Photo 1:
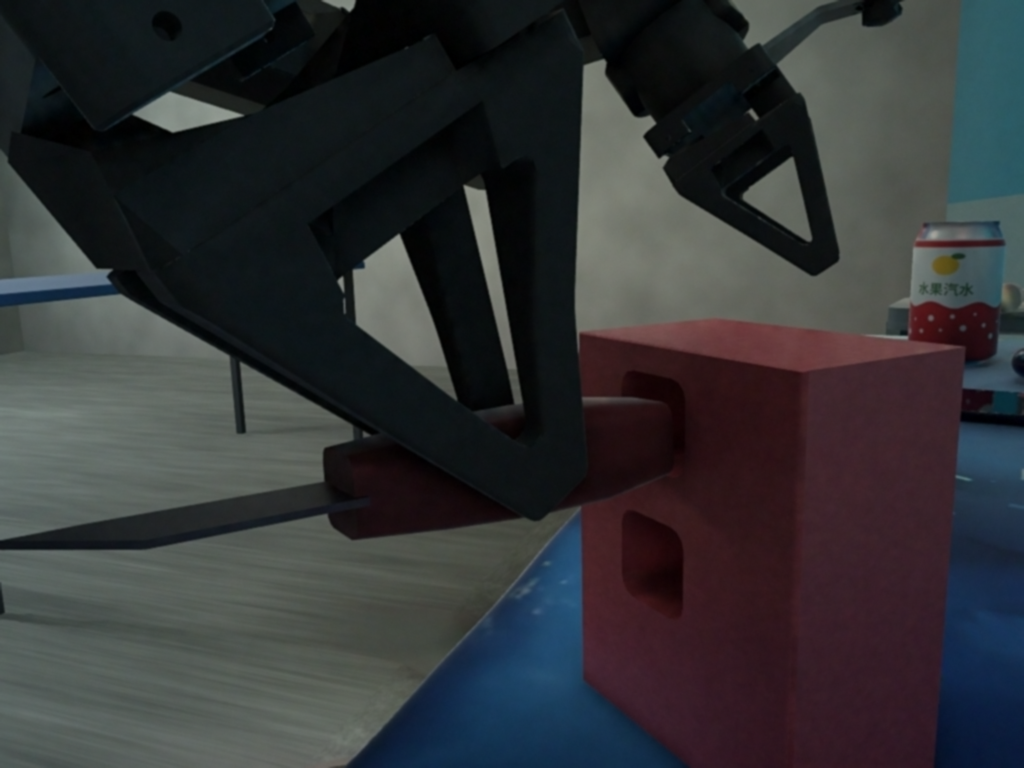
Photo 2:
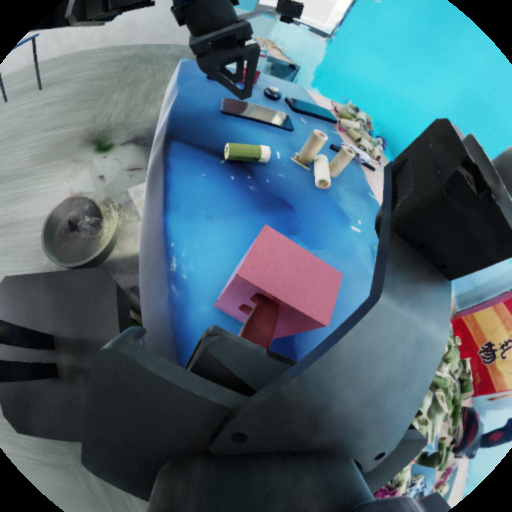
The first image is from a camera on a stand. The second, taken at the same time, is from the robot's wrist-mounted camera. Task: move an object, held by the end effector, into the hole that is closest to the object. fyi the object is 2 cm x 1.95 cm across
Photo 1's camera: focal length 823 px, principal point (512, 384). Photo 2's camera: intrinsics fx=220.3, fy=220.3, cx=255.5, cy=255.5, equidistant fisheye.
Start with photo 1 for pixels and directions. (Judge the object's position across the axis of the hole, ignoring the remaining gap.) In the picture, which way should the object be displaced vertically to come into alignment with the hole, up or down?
Up
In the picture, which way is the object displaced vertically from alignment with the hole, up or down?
Down
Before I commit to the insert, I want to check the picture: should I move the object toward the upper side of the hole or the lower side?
Move it toward the upper side in the picture.
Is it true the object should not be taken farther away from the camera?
No
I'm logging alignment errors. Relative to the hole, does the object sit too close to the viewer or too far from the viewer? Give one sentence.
It sits too close to the viewer.
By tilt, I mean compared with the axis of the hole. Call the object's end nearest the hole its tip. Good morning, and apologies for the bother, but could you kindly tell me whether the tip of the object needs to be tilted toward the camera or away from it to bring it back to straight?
Toward
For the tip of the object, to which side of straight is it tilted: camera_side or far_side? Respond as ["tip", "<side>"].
["tip", "far_side"]
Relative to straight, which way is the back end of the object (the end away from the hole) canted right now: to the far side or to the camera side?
Camera side
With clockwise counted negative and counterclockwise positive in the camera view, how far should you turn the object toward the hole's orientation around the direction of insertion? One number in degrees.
-4°
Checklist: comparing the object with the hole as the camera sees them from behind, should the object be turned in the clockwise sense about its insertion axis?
Yes
